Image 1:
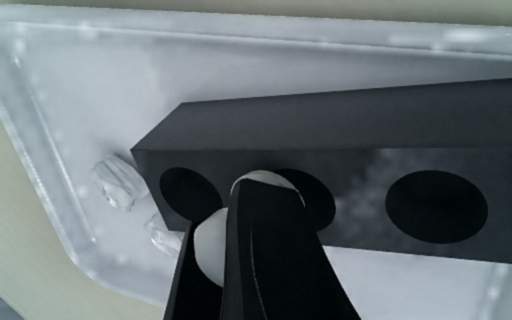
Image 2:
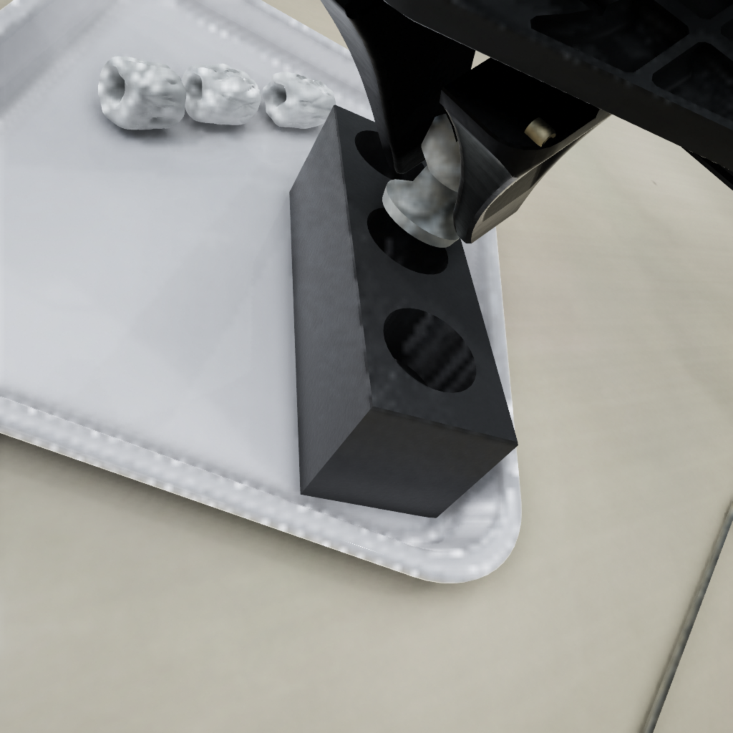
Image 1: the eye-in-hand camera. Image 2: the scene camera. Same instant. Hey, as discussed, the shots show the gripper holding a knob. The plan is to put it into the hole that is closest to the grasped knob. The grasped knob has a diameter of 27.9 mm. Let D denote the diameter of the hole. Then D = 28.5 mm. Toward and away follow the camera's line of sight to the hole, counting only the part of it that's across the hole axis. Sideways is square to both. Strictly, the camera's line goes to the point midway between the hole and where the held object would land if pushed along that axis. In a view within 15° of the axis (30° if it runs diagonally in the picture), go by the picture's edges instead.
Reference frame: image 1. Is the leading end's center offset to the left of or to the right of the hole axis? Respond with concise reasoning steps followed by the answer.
Leading end at (270, 202), hole at (295, 201)
Gap along the axis ≈ 3.6 mm
Pushed straight in, it lands at (274, 195)
Its miss has a component of 21.5 px to the left
Scale that way ≈ 2.86 px/mm
Offset = 21.5 / 2.86 = 7.5 mm
Final answer: left

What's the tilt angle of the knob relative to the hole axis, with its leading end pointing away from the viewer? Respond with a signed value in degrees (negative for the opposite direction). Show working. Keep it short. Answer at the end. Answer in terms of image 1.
Leading end at (270, 202)
30 mm back along its center line: (226, 260)
If it were straight, that would be at (234, 266)
The difference has a component of 0.3 px toward the viewer
At about 1.94 px/mm, that's 0.3 / 1.94 = 0.2 mm
Its tail end leans asin(0.2 / 30) = 0° that way
Final answer: 0
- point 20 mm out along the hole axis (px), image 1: (275, 242)
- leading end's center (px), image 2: (417, 219)
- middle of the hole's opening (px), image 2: (408, 240)
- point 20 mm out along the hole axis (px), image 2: (443, 189)
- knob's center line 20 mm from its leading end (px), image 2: (455, 166)
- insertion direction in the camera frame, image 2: [-0.46, 0.61, 0.64]
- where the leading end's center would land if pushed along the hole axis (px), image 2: (412, 227)
